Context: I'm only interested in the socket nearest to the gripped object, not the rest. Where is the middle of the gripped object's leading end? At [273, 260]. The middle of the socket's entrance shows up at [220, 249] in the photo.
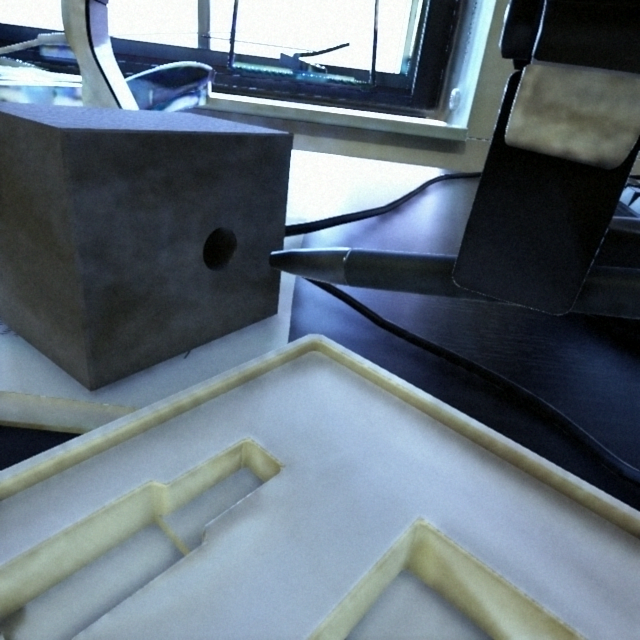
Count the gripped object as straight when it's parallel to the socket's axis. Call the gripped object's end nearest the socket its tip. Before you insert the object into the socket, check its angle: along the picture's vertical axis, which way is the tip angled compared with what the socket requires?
Down
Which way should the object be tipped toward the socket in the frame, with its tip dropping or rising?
rising
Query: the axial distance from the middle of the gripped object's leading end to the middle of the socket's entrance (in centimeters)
1.90 cm
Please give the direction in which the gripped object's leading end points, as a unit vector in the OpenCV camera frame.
[-0.90, -0.14, 0.41]
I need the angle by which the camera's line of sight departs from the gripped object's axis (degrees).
59 deg
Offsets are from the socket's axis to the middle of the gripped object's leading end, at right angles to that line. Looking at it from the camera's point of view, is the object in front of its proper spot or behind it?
front
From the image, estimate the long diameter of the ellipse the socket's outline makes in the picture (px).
45 px
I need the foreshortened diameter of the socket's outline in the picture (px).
32 px
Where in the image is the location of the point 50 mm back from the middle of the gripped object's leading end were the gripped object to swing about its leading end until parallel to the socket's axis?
[456, 330]
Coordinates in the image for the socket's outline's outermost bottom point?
[212, 270]
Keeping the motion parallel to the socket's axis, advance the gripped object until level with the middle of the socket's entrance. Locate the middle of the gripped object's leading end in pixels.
[222, 240]
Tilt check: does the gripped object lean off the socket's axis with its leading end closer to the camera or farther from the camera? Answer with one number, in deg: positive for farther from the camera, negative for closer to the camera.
-6
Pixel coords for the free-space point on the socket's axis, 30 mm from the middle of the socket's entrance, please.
[304, 283]
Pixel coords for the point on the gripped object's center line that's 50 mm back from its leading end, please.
[475, 279]
